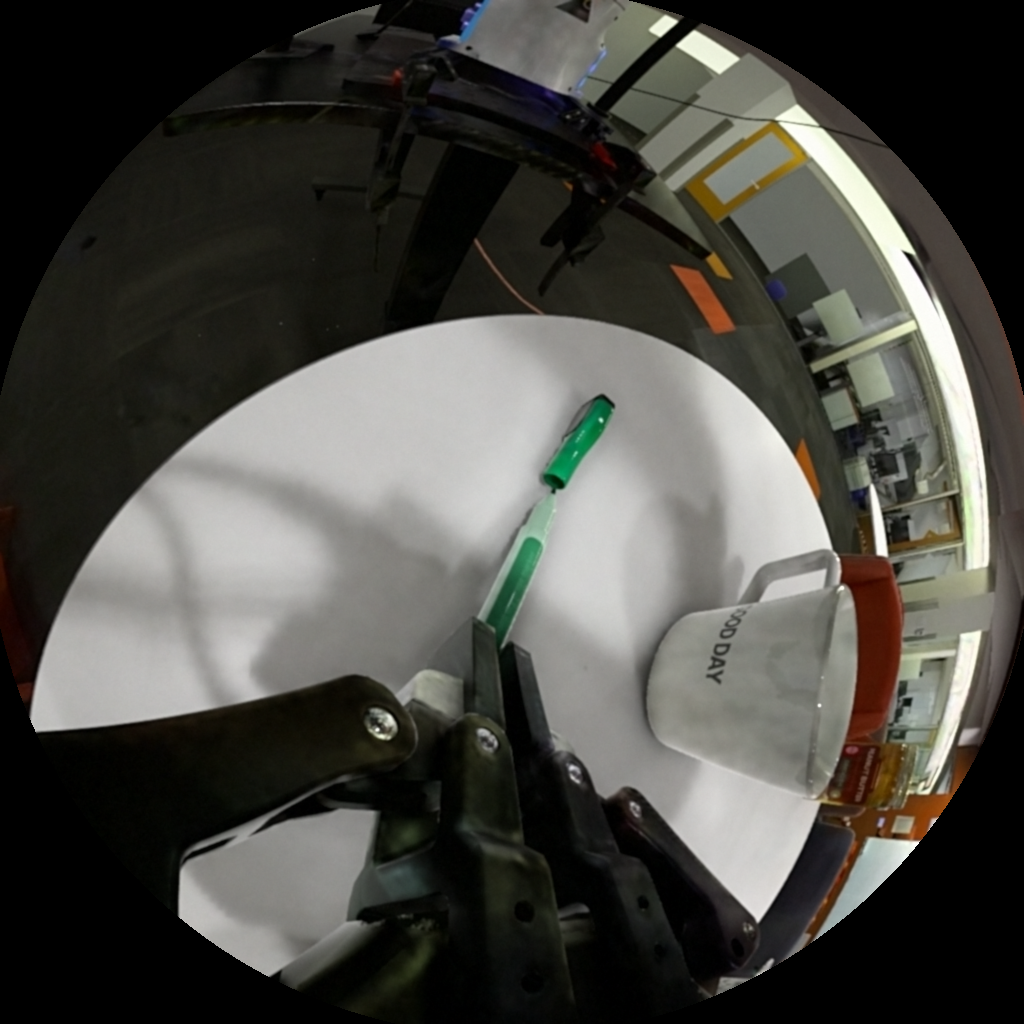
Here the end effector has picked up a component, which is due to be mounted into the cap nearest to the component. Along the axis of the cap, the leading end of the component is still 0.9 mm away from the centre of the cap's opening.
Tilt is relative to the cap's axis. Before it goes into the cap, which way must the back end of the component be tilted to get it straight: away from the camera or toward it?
The back end must be tilted 14° away from the camera.
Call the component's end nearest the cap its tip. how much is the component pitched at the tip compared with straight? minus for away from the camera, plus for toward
-14°
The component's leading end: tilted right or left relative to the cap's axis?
left
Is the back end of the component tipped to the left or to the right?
right
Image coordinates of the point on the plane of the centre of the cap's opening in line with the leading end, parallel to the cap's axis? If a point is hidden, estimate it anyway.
(556, 485)
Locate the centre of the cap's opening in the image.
(554, 481)
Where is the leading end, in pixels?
(555, 487)
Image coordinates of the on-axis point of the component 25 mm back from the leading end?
(534, 534)
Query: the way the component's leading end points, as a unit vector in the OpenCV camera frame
[0.37, -0.70, 0.61]
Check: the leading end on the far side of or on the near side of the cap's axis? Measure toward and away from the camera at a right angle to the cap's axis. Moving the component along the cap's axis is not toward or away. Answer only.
far side
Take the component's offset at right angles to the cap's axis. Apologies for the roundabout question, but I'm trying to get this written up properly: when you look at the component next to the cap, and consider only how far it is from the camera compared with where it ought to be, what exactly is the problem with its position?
It's too far from the camera
